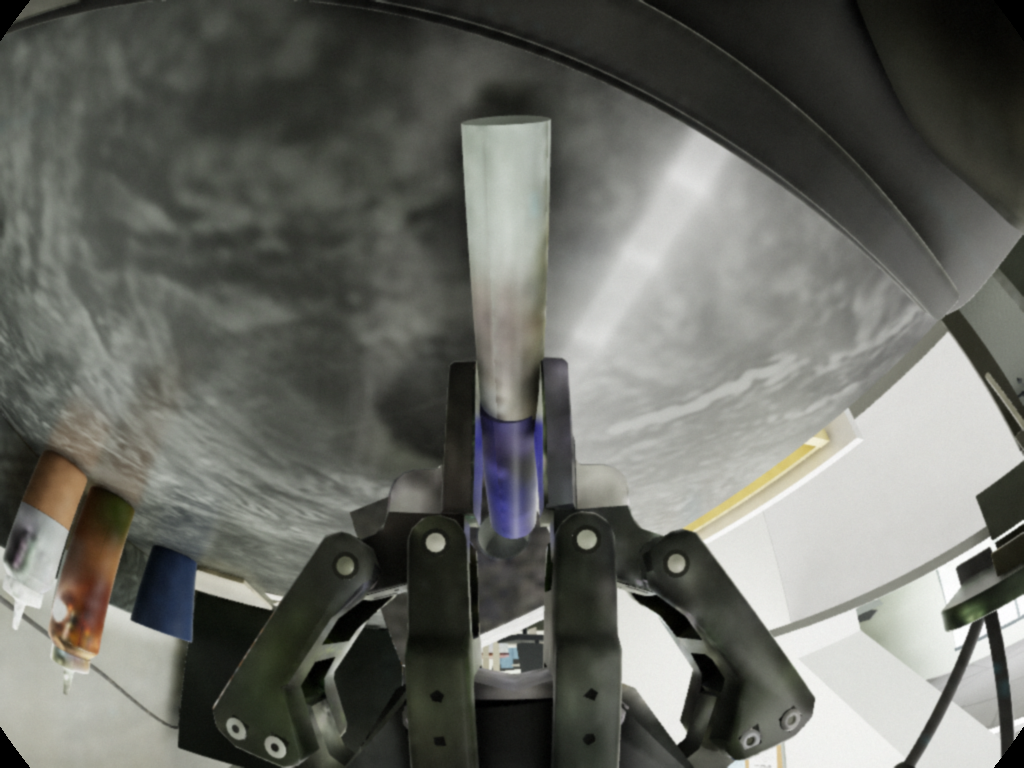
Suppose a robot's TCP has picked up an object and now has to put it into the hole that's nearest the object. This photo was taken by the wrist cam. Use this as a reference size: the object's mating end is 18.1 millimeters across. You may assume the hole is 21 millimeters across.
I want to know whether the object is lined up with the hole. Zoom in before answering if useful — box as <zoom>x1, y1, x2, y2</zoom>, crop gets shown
<zoom>430, 390, 620, 580</zoom>
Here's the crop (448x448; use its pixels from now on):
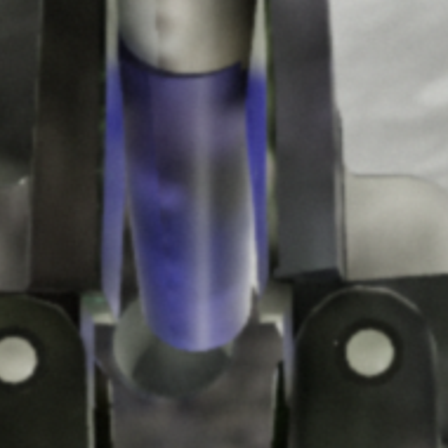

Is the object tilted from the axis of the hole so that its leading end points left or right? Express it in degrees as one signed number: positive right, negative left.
-3

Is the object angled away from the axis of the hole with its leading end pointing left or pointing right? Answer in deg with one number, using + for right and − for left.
-3

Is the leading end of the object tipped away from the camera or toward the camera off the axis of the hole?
toward

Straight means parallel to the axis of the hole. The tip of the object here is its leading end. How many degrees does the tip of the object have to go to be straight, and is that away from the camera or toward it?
8°, away from the camera

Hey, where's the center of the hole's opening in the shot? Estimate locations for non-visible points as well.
x=172, y=341

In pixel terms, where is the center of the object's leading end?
x=196, y=304

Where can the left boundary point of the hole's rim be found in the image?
x=113, y=352

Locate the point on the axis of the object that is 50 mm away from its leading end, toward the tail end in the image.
x=178, y=100

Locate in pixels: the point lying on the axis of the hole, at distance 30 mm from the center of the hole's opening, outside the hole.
x=156, y=274

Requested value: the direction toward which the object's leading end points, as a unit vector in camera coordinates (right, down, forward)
[0.04, 0.75, 0.66]

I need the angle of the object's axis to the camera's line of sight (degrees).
30°

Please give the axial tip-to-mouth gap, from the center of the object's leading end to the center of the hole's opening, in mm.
15.6 mm

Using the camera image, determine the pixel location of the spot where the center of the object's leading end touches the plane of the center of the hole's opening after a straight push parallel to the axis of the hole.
x=201, y=336
